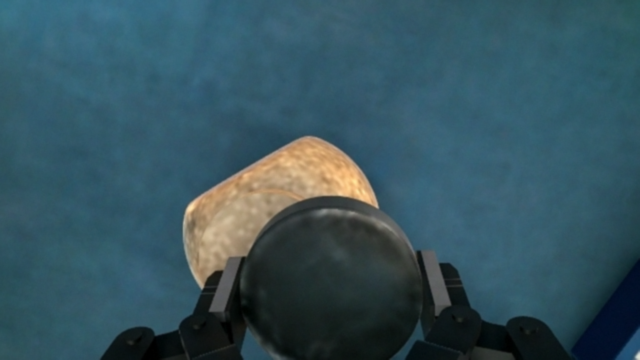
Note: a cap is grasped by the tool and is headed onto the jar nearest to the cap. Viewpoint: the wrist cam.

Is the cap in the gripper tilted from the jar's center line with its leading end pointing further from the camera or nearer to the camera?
Nearer
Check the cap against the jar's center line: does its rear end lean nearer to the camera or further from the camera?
Further
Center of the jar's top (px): (268, 262)
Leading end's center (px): (331, 278)
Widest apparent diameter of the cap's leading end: 172 px
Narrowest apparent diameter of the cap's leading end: 160 px
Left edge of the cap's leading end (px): (248, 257)
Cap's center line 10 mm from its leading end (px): (331, 289)
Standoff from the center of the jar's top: 4.6 mm
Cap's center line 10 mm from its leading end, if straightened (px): (331, 287)
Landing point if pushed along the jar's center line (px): (332, 274)
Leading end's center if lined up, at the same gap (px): (266, 265)
